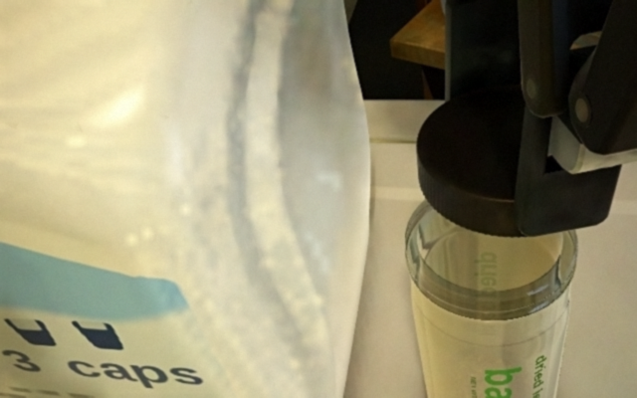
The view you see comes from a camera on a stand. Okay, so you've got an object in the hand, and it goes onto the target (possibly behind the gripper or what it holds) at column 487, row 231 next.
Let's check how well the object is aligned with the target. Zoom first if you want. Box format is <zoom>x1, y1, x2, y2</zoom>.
<zoom>327, 60, 637, 370</zoom>
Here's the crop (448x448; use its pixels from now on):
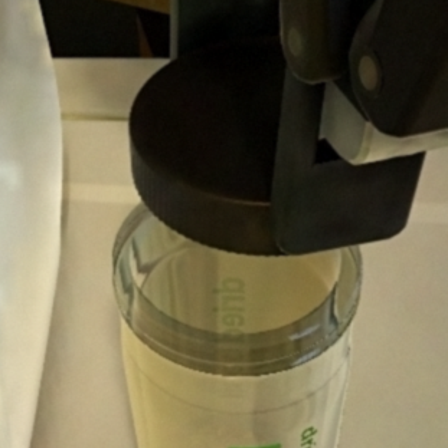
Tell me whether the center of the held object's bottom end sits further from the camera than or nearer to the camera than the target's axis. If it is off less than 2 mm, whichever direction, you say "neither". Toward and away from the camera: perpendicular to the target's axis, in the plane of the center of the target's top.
Further
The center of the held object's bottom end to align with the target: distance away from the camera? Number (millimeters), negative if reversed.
-19.4
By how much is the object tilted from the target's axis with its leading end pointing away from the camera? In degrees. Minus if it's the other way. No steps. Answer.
-0.6
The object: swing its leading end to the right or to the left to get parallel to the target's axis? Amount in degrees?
Right, 0.9 degrees
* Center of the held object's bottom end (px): [262, 161]
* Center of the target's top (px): [232, 248]
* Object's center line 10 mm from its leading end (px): [264, 122]
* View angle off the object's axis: 47.9 degrees
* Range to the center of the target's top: 16.6 cm
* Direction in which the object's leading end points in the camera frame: [0.19, 0.71, 0.68]
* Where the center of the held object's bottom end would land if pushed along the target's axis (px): [261, 177]
